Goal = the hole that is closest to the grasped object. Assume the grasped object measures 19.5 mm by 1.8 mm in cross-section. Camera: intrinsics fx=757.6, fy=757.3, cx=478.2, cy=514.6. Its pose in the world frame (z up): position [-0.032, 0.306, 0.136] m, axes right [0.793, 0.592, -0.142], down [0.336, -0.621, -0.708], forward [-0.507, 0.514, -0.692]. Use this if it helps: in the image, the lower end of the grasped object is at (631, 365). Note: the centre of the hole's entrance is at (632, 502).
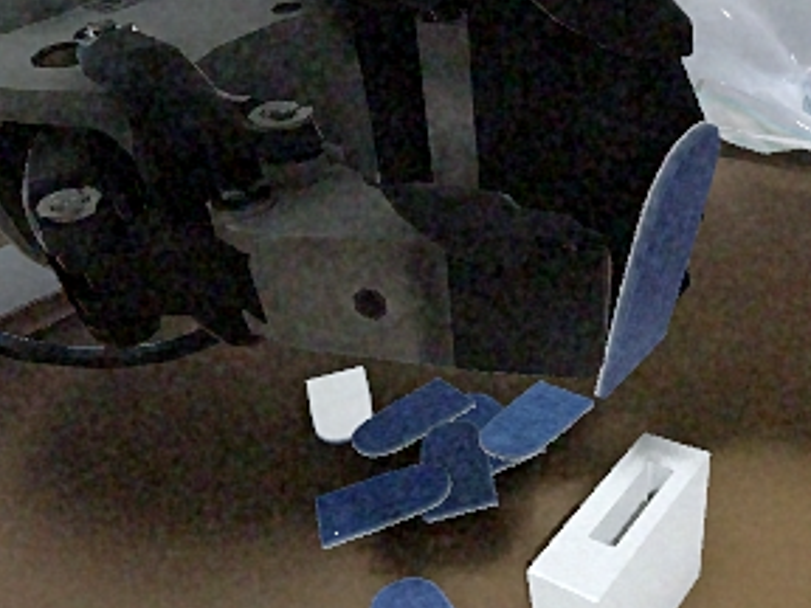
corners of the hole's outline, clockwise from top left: (648, 461), (675, 470), (614, 548), (587, 537)
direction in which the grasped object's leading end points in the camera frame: [-0.05, 0.59, 0.80]
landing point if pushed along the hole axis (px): (631, 503)

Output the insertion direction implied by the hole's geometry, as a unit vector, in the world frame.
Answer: [0.00, 0.00, -1.00]

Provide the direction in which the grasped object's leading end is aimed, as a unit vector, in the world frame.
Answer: [-0.25, 0.02, -0.97]

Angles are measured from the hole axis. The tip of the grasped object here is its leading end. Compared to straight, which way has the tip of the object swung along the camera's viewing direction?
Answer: Away from the camera

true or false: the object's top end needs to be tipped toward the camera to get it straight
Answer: false

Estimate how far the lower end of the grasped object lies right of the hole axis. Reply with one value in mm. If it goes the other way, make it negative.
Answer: -0.2

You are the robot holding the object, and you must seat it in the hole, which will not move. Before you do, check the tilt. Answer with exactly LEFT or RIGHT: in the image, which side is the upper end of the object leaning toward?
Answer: RIGHT

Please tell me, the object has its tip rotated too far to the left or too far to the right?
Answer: Too far to the left.
